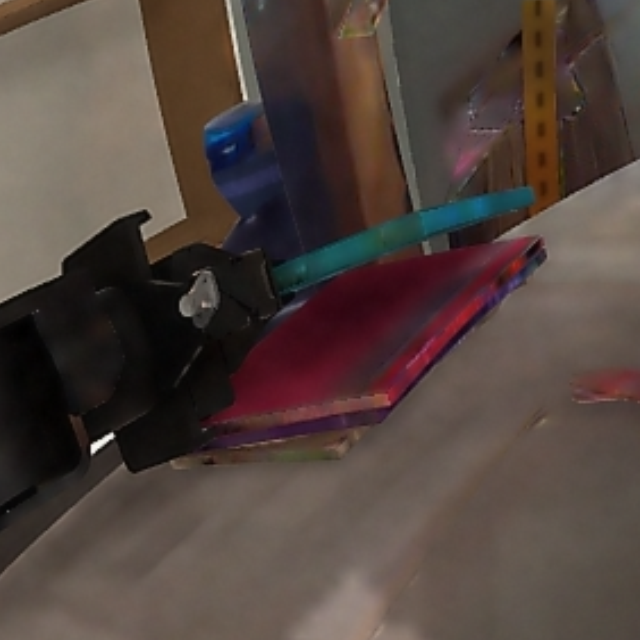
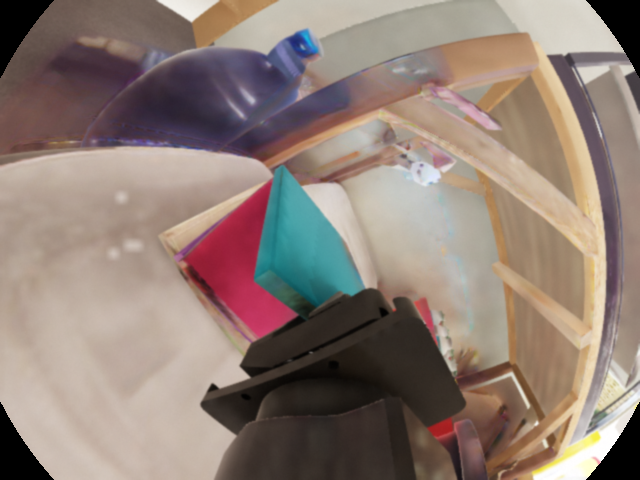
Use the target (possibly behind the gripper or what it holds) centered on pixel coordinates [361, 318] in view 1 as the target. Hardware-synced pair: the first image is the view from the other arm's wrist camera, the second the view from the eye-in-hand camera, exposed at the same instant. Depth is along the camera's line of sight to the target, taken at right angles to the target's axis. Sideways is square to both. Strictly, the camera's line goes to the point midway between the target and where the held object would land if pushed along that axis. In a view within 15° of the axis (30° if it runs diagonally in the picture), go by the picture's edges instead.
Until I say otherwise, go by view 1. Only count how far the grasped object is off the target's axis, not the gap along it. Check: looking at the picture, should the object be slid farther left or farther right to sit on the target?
Farther left
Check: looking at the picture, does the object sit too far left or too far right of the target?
Too far right
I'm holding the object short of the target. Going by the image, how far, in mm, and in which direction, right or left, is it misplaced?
4 mm, right
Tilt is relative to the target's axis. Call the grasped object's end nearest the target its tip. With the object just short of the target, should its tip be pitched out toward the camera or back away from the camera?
Back away from the camera
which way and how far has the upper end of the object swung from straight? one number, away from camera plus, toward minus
+15°
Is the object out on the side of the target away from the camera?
No
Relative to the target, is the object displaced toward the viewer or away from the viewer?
Toward the viewer
